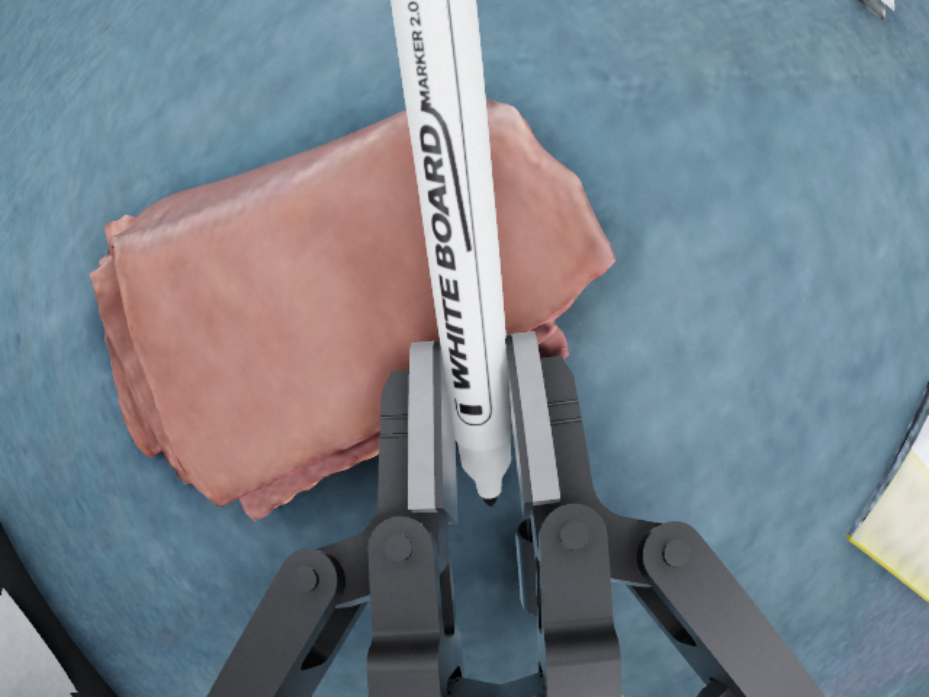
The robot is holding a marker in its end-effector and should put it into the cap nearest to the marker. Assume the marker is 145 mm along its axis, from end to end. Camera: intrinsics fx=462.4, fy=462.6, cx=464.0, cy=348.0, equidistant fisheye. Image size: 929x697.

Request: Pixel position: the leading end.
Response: [491, 504]
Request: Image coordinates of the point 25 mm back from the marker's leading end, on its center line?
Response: [483, 436]
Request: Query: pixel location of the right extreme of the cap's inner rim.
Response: [562, 526]
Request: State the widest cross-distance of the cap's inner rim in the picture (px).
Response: 44 px
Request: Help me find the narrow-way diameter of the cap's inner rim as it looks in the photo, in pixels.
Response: 25 px
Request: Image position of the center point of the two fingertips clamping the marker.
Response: [478, 384]
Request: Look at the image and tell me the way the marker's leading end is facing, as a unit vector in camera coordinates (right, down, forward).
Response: [0.11, 0.88, 0.46]
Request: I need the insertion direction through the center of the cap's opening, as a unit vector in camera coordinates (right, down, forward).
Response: [0.12, 0.97, 0.23]
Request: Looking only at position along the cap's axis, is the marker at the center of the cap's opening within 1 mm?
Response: No
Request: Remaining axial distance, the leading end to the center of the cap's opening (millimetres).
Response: 12 mm
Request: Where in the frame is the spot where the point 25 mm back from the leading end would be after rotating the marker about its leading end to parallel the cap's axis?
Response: [481, 423]
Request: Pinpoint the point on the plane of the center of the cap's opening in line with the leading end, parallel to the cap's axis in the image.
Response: [495, 539]
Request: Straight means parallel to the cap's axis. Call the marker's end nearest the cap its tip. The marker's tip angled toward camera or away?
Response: away
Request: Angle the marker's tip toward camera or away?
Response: toward
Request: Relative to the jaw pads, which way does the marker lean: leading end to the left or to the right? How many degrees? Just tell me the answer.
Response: Left, 1°
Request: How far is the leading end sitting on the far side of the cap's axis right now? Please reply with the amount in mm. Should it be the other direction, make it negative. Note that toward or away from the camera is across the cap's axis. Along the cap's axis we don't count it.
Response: -3
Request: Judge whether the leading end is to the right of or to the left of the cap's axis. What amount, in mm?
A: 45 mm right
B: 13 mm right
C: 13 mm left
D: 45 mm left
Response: C
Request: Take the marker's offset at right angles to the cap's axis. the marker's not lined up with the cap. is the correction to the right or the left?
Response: to the right
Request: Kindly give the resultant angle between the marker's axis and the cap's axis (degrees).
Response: 15°
